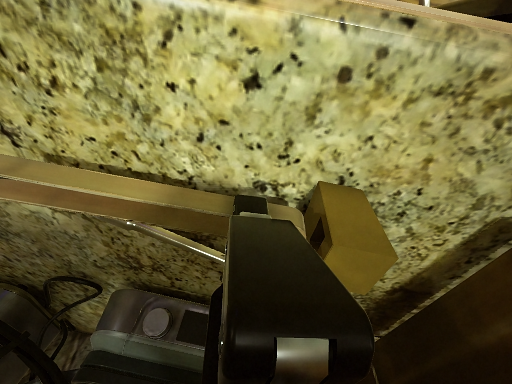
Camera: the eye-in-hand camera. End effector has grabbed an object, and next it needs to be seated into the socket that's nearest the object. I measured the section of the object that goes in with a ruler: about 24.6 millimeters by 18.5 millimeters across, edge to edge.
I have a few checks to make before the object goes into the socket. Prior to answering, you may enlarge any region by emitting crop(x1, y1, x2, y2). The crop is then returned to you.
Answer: crop(190, 160, 390, 360)
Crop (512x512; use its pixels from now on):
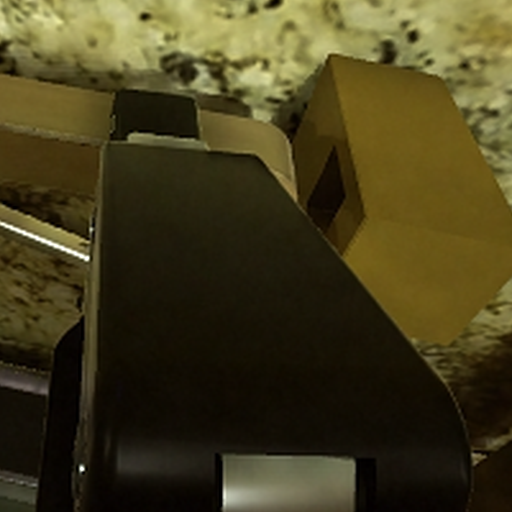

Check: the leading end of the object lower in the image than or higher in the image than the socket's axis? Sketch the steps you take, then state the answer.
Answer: Leading end at [291, 181], socket at [323, 201]
Gap along the axis ≈ 8.7 mm
Pushed straight in, it lands at [322, 187]
Its miss has a component of 13.5 px up in the image
Scale that way ≈ 3.69 px/mm
Offset = 13.5 / 3.69 = 3.7 mm
Answer: Higher
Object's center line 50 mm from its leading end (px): [114, 149]
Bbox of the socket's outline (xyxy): [305, 143, 345, 260]
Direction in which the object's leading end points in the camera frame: [0.98, 0.18, 0.04]
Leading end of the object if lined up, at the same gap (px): [292, 195]
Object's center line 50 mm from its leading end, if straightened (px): [116, 143]
